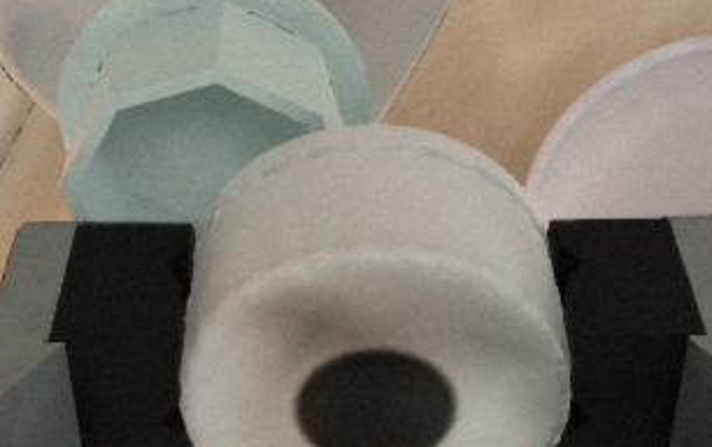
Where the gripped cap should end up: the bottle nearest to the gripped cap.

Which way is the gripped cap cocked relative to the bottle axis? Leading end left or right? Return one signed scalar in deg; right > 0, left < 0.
2

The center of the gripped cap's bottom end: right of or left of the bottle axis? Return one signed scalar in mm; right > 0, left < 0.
15

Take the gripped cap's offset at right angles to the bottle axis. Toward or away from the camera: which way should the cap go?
Toward the camera

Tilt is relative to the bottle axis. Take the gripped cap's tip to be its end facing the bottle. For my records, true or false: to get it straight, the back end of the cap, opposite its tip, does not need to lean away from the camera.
True

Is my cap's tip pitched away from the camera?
No.
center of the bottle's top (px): [207, 197]
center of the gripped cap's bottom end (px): [371, 269]
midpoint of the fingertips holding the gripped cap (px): [370, 268]
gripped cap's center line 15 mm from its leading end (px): [375, 388]
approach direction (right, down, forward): [-0.03, -0.51, 0.86]
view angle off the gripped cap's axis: 39°
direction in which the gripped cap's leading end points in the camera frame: [0.00, -0.57, 0.82]
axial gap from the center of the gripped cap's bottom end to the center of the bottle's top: 4 mm
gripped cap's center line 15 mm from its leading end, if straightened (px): [381, 378]
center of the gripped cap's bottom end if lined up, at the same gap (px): [205, 224]
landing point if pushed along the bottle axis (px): [368, 241]
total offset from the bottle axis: 15 mm
